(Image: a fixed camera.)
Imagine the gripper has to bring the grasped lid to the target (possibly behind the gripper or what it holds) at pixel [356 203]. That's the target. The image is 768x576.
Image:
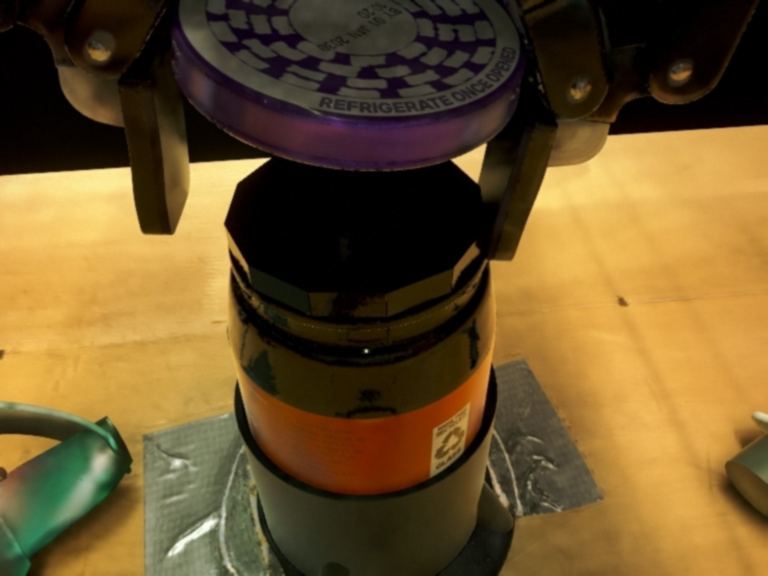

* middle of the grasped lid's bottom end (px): [350, 60]
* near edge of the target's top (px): [360, 294]
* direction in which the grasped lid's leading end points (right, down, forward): [-0.13, 0.64, 0.76]
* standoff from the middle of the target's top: 34 mm
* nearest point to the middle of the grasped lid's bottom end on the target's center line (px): [349, 63]
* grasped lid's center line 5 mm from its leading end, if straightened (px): [349, 34]
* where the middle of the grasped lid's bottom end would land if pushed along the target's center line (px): [356, 199]

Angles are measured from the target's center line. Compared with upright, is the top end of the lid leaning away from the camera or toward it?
toward

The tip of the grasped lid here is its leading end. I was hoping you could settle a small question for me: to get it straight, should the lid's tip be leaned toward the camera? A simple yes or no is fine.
Yes

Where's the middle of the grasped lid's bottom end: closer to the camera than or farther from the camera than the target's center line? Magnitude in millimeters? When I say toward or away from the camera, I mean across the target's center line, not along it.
farther, 2 mm

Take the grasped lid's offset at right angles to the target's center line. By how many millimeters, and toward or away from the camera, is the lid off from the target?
2 mm away from the camera.

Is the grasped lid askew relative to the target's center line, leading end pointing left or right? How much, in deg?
left, 7.3 deg
